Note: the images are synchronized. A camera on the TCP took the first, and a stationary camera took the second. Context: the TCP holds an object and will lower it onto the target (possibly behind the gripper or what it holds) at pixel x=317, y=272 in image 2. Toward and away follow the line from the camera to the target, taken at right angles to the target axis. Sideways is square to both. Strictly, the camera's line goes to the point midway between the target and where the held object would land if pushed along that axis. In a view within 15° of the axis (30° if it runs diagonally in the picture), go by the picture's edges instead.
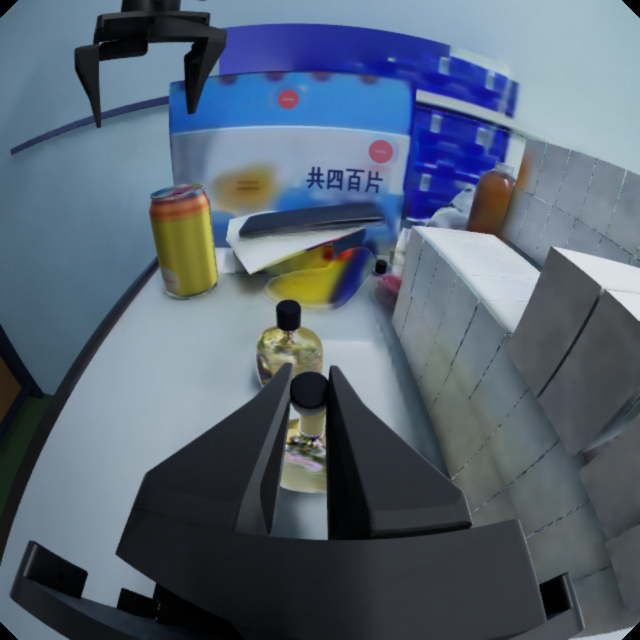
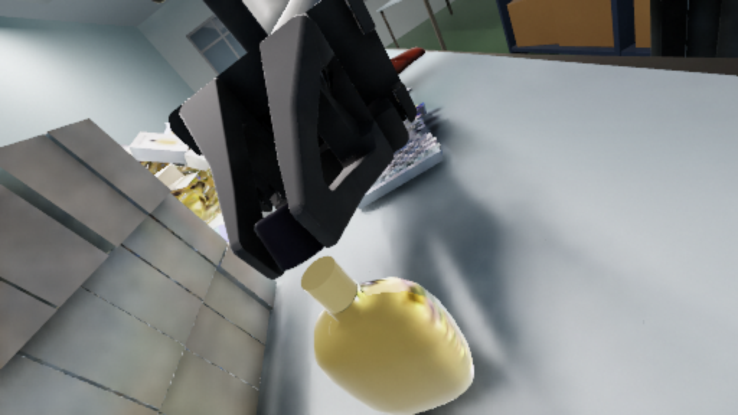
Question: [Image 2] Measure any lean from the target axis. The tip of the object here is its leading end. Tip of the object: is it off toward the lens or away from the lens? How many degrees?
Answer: Toward the lens, 21.2°

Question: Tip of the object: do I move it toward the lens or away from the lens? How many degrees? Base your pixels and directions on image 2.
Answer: Away from the lens, 21.2°

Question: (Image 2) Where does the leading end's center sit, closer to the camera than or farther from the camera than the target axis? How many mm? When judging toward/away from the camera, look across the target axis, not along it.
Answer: 1.2 mm closer

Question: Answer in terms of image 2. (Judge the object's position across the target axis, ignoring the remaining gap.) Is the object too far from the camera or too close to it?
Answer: Too close to the camera, by 1.2 mm.

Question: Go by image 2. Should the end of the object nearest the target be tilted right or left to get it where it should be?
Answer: right
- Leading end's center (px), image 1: (309, 398)
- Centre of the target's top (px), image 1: (313, 409)
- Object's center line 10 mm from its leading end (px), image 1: (310, 391)
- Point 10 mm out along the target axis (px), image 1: (313, 394)
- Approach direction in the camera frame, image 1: [-0.05, 0.80, 0.60]
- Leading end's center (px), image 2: (307, 255)
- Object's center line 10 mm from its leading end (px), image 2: (286, 223)
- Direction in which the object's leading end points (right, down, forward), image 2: [0.52, 0.85, 0.11]
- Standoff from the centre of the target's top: 6.7 mm
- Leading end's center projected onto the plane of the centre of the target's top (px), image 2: (322, 270)
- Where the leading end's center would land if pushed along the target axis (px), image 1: (309, 408)

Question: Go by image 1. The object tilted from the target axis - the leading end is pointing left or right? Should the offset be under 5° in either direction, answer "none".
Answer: none
